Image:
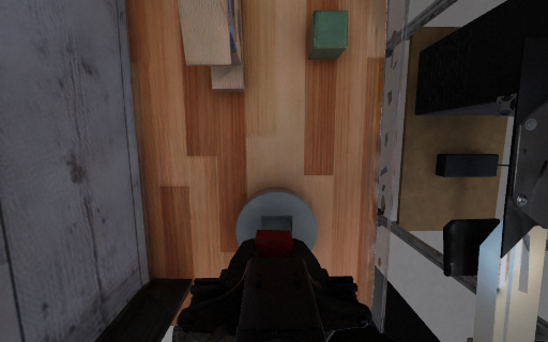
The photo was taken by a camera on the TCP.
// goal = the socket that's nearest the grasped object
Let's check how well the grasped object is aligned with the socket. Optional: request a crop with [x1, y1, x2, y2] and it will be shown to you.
[220, 180, 330, 290]
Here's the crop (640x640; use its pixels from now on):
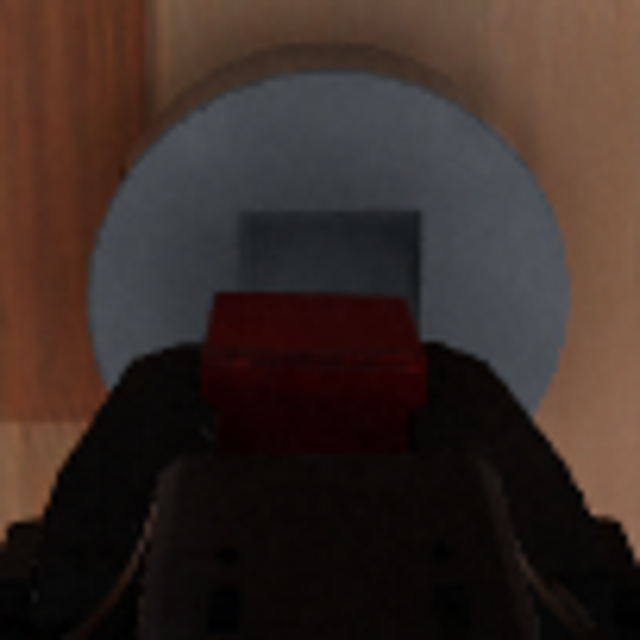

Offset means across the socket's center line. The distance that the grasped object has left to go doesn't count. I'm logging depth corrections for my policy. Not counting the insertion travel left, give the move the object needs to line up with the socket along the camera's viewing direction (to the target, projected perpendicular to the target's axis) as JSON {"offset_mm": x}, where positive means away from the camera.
{"offset_mm": -1.7}

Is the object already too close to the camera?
No

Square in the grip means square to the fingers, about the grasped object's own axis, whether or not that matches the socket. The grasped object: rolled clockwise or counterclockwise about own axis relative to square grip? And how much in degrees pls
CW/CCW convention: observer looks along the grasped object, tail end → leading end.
Clockwise, 2°

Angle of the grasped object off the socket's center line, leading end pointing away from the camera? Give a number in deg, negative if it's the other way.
+8

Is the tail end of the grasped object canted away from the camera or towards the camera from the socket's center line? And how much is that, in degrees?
Towards, 8°

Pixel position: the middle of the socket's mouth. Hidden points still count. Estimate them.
(328, 303)

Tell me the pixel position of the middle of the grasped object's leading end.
(307, 392)

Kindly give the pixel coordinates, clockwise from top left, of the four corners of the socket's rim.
(236, 211), (422, 210), (419, 394), (237, 396)

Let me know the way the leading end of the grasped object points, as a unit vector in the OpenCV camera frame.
[-0.02, 0.00, 1.00]

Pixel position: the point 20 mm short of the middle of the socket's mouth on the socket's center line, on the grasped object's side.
(333, 356)

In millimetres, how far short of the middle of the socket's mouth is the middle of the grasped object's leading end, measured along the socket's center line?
Unclear at this size: roughly 18 to 42 mm. A closer look would settle it.

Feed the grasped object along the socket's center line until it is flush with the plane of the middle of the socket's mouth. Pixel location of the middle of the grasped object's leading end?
(304, 315)

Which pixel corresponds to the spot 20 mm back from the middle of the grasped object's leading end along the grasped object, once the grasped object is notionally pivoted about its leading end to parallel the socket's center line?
(310, 462)
